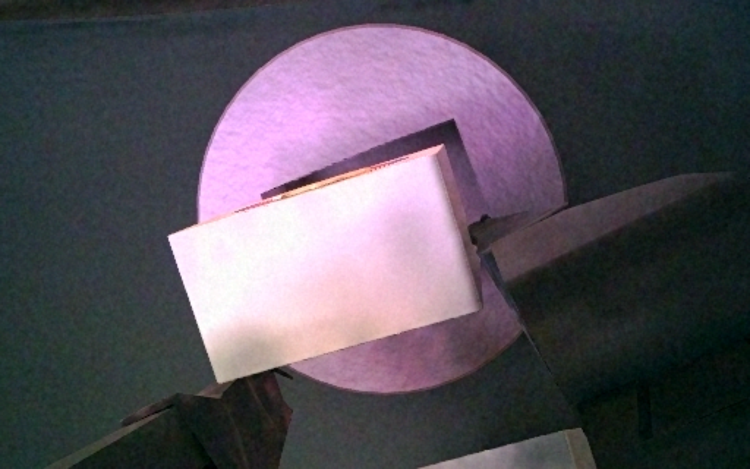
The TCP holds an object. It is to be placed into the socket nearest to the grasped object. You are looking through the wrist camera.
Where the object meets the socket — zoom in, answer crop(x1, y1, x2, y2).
crop(100, 9, 560, 469)
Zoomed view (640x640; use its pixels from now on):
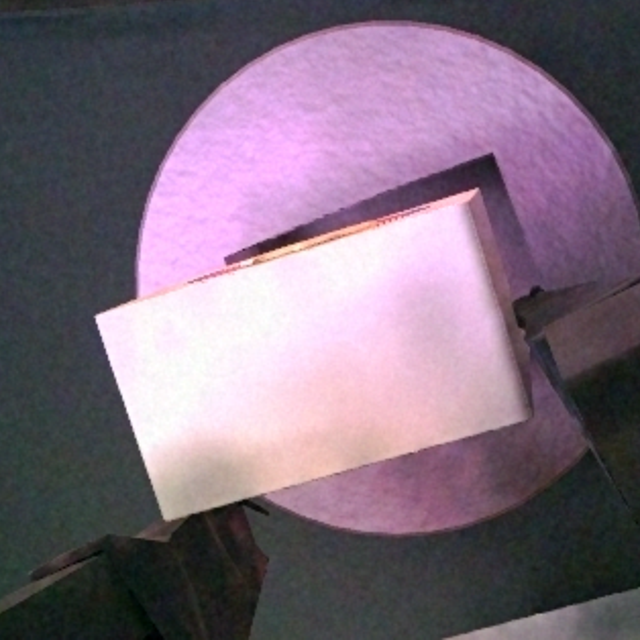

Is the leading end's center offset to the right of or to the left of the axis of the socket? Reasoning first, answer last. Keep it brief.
Leading end at [359, 313], socket at [386, 287]
Gap along the axis ≈ 20.0 mm
Pushed straight in, it lands at [377, 294]
Its miss has a component of 9.0 px left
Scale that way ≈ 6.91 px/mm
Offset = 9.0 / 6.91 = 1.3 mm
Final answer: left

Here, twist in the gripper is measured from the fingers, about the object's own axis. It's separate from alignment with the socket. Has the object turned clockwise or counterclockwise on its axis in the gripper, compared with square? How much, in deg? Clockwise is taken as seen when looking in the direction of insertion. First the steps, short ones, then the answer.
Across its leading end, its midline runs from [334, 232] to [385, 393]
Square in the fingers, that would run from [322, 237] to [396, 388]
So it's rolled about 8° clockwise
Final answer: clockwise, 8 deg

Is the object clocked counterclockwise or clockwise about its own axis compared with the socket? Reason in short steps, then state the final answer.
Across its leading end, its midline runs from [334, 232] to [385, 393]
Matched to the socket, that would run from [328, 234] to [390, 391]
So it's rolled about 4° clockwise
Final answer: clockwise

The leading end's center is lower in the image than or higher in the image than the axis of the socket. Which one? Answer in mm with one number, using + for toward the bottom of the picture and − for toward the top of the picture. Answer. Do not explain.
1.1

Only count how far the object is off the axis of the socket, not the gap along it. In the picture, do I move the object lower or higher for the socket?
Move it higher in the picture.

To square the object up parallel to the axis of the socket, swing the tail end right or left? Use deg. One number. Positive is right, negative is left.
0
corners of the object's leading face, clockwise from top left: [194, 276], [479, 187], [529, 351], [246, 433]
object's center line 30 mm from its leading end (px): [321, 354]
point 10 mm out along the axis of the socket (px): [379, 295]
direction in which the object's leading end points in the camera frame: [0.11, -0.14, 0.98]
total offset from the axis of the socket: 1.7 mm
